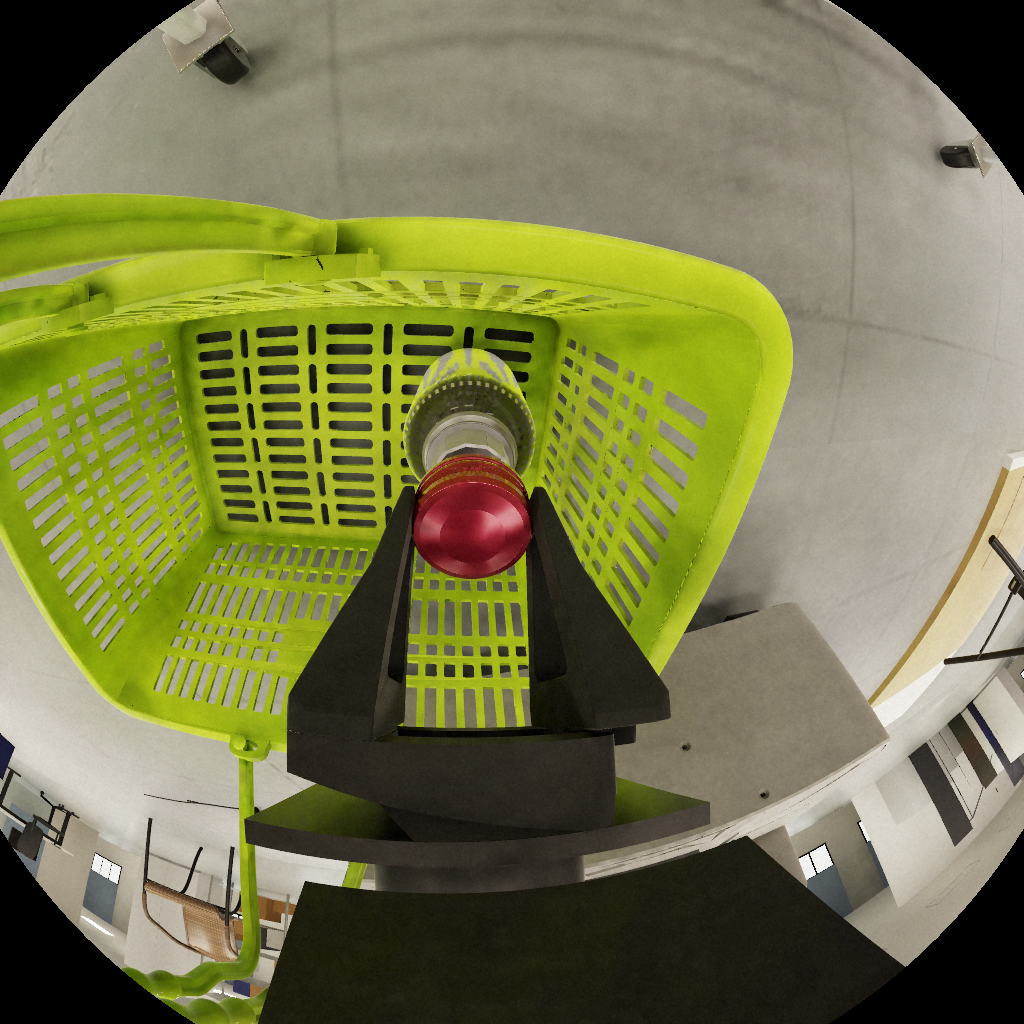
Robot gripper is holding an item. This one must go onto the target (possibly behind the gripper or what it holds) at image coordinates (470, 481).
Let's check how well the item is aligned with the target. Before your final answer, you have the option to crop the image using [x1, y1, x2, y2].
[340, 380, 530, 570]
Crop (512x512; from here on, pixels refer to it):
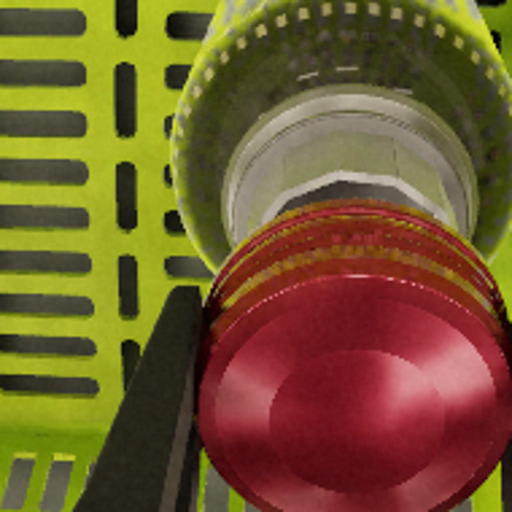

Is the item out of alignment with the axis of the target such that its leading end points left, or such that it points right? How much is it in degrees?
0 degrees

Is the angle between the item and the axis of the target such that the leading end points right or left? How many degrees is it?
0 degrees

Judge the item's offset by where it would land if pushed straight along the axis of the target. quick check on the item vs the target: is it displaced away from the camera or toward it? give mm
toward the camera, 4.6 mm

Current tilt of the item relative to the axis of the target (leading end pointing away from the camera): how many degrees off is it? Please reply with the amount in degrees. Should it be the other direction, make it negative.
0

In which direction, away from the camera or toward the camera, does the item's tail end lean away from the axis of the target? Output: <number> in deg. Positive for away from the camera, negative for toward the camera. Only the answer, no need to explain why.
0
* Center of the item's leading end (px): (353, 331)
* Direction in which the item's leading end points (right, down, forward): [-0.11, -0.54, 0.84]
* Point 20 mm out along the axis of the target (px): (355, 345)
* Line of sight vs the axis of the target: 28 degrees
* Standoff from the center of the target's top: 24.2 mm
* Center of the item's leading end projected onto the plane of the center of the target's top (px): (349, 246)
